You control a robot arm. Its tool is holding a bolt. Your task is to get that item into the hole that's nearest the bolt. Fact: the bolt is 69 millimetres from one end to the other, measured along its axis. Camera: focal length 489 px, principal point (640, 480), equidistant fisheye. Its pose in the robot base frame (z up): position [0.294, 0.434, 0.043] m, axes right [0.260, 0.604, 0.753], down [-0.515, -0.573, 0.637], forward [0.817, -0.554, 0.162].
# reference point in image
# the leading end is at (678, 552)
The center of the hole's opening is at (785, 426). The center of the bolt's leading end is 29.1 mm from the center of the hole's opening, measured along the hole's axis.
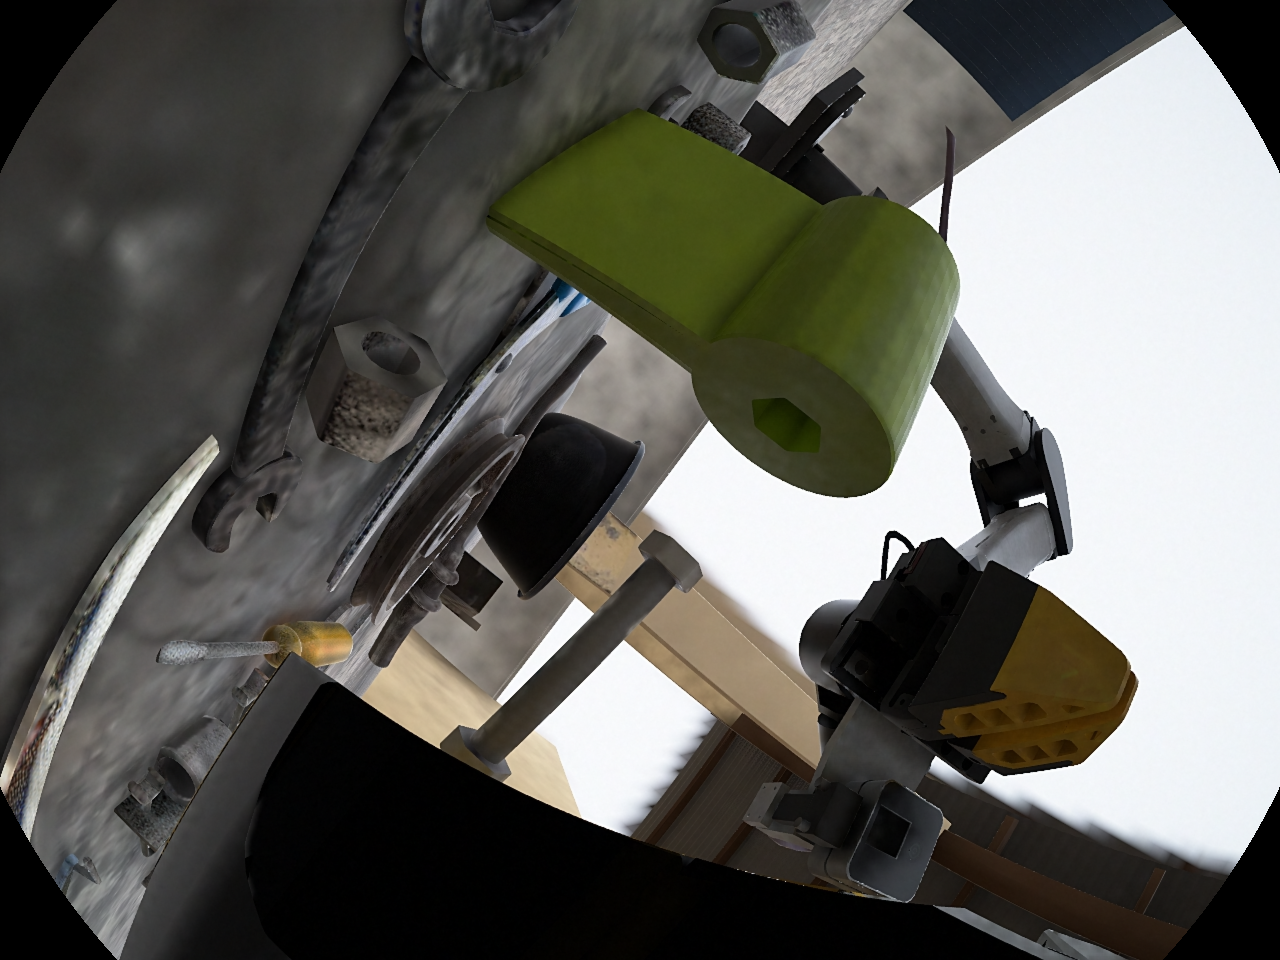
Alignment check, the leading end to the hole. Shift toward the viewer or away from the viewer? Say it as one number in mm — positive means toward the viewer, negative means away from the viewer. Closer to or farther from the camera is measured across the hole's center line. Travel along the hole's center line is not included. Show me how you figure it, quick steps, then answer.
Leading end at (678, 552), hole at (785, 426)
Gap along the axis ≈ 29.1 mm
Pushed straight in, it lands at (768, 421)
Its miss has a component of 6.0 px away from the viewer
Scale that way ≈ 2.88 px/mm
Offset = 6.0 / 2.88 = 2.1 mm
So: 2.1
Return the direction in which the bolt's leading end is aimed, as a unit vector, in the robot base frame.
[0.75, 0.65, 0.12]
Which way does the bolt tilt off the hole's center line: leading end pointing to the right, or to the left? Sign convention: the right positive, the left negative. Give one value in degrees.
7
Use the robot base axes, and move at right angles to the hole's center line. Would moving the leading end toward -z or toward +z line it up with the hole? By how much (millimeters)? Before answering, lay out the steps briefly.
Move to the right ≈ 3.1 mm, along [-0.21, 0.26, 0.94]
Move away from the viewer ≈ -2.1 mm, along [0.59, -0.73, 0.34]
z: 3.1 × 0.94 + -2.1 × 0.34 = 2.2 mm
So: +z, 2.2 mm
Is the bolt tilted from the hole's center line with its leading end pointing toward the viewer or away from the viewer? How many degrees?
0 deg
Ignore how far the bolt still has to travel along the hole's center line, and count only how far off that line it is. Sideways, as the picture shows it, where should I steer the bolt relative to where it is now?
Further right
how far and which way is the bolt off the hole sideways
3.1 mm left
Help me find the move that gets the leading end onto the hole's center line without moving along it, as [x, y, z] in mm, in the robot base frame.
[-1.9, 2.4, 2.2]
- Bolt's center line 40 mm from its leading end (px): (503, 732)
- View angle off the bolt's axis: 78 deg
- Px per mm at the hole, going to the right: 5.6
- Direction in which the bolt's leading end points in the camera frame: [0.68, -0.68, 0.27]
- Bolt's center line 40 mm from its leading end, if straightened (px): (528, 753)
